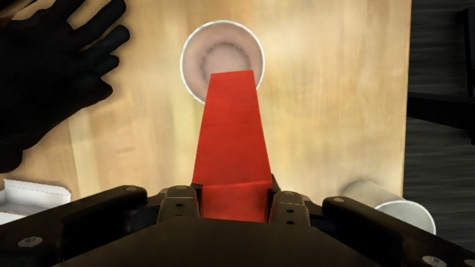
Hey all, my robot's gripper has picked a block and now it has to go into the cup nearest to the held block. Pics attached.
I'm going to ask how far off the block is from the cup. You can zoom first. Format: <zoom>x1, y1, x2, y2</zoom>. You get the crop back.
<zoom>150, 0, 370, 220</zoom>
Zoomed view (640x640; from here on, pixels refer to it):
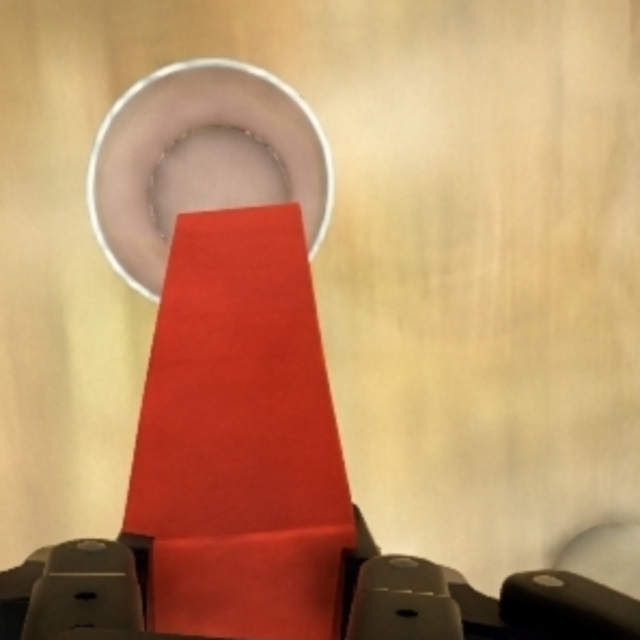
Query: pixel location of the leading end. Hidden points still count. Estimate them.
[244, 262]
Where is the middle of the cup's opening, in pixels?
[211, 190]
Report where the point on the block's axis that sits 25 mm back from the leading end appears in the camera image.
[244, 296]
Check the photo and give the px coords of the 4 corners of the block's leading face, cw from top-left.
[176, 212], [300, 201], [307, 309], [191, 319]
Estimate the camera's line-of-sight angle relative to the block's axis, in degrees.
23°
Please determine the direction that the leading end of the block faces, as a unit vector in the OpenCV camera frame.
[-0.02, -0.51, 0.86]
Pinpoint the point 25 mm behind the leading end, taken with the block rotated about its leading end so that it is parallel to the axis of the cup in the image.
[243, 266]
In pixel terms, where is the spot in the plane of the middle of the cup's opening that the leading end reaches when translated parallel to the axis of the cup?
[244, 261]
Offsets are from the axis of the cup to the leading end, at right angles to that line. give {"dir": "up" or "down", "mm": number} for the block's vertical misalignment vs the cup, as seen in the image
{"dir": "down", "mm": 22.1}
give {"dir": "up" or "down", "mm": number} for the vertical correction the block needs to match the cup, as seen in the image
{"dir": "up", "mm": 22.1}
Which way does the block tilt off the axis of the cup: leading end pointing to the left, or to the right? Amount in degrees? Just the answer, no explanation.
Left, 1°
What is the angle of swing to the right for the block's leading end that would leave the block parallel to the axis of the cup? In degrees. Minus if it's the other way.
+1
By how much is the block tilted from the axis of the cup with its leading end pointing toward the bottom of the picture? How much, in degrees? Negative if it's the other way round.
-20
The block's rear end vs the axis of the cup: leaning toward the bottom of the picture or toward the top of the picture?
Down
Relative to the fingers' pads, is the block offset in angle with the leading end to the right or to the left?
Left
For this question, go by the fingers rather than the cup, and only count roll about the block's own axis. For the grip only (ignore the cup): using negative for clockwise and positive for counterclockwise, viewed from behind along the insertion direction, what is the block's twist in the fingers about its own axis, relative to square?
8°
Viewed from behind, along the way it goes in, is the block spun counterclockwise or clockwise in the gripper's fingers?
counterclockwise
